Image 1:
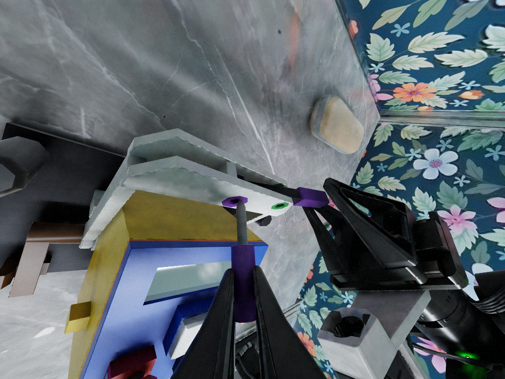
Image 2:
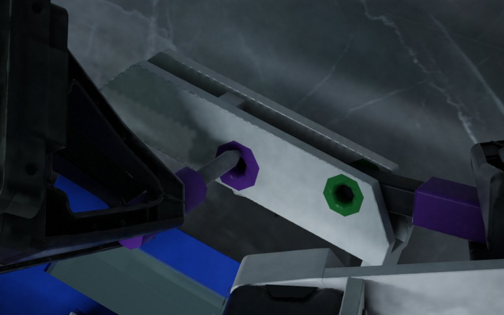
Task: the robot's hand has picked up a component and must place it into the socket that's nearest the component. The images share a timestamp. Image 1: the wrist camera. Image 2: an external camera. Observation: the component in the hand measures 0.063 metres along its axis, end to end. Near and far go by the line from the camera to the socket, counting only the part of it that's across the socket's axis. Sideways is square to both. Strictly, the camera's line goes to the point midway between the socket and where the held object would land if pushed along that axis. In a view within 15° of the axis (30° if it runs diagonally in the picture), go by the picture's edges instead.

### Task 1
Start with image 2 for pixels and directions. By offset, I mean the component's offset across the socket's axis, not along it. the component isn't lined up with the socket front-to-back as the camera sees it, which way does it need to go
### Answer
back, away from the camera
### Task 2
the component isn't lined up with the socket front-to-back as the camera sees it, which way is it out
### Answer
forward, toward the camera
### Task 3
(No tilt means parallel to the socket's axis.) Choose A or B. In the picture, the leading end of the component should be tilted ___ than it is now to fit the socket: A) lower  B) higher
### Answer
A
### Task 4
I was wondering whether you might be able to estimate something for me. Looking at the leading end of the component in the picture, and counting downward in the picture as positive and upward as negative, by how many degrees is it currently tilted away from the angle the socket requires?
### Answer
-2°
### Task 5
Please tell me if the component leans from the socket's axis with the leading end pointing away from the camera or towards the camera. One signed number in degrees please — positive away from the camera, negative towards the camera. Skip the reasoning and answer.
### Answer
-6
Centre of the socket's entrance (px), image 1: x=234, y=201
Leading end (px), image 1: x=240, y=200
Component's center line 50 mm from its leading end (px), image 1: x=244, y=288
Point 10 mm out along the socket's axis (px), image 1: x=236, y=216
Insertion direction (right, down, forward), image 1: [-0.17, -0.88, 0.44]
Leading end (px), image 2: x=238, y=153
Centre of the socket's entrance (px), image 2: x=236, y=165
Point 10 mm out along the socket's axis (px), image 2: x=221, y=175
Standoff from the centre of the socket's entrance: 1 mm
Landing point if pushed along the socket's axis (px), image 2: x=239, y=152
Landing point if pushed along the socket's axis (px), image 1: x=240, y=198
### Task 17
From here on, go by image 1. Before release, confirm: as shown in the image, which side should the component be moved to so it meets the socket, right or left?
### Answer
Left
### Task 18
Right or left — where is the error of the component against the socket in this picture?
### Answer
Right
